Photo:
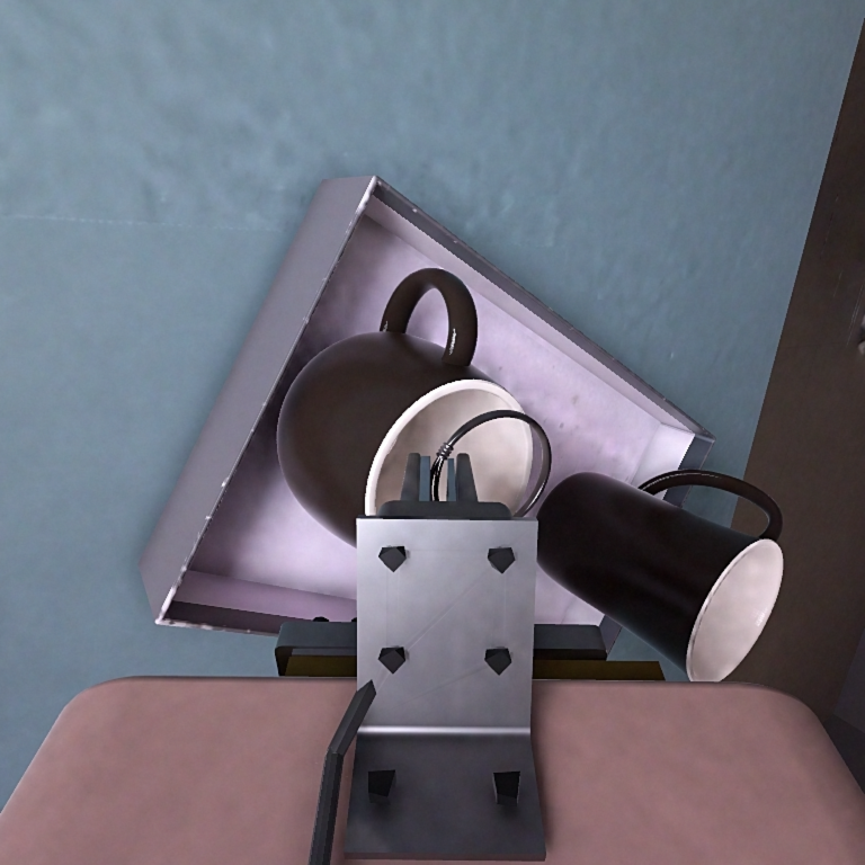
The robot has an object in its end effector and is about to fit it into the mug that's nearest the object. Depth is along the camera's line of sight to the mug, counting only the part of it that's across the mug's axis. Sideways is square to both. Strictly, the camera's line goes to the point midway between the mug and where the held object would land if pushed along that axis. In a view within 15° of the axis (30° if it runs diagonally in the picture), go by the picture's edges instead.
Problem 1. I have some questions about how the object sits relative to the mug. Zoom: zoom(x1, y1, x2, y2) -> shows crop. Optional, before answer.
zoom(300, 260, 660, 620)
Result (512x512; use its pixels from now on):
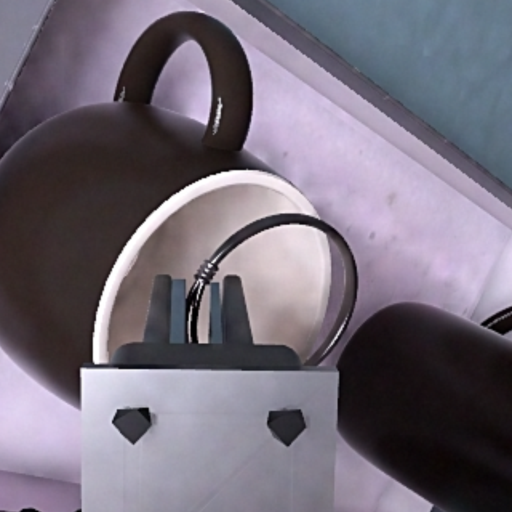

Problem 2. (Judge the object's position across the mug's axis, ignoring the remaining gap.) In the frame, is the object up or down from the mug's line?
It's up from the line in the frame.

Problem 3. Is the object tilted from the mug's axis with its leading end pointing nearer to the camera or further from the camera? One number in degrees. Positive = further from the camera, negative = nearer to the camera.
6

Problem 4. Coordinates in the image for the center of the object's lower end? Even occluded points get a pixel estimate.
(266, 305)

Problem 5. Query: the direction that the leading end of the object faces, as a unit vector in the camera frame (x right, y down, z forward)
[-0.45, -0.37, 0.82]

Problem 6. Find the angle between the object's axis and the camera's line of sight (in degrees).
42°

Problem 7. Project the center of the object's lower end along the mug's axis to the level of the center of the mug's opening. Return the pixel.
(238, 289)
